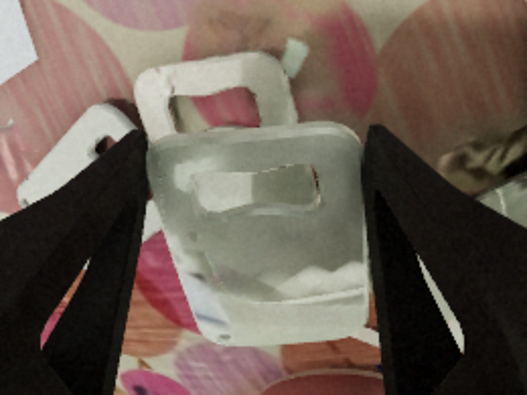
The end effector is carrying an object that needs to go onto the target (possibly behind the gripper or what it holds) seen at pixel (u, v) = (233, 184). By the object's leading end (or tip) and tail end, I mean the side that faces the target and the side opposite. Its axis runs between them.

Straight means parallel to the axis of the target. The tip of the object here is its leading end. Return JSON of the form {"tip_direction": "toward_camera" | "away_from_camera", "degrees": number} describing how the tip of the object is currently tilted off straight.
{"tip_direction": "toward_camera", "degrees": 4.3}

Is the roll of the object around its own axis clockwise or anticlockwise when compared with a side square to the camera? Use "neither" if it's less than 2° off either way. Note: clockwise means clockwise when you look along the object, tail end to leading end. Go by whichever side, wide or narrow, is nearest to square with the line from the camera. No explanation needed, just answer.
anticlockwise

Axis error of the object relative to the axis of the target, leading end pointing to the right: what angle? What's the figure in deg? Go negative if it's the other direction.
-12.9

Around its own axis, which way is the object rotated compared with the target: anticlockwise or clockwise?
clockwise

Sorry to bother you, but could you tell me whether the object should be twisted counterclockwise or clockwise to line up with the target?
Counterclockwise
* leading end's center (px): (269, 252)
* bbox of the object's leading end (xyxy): [137, 112, 366, 337]
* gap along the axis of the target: 29.4 mm
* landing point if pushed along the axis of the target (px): (289, 193)
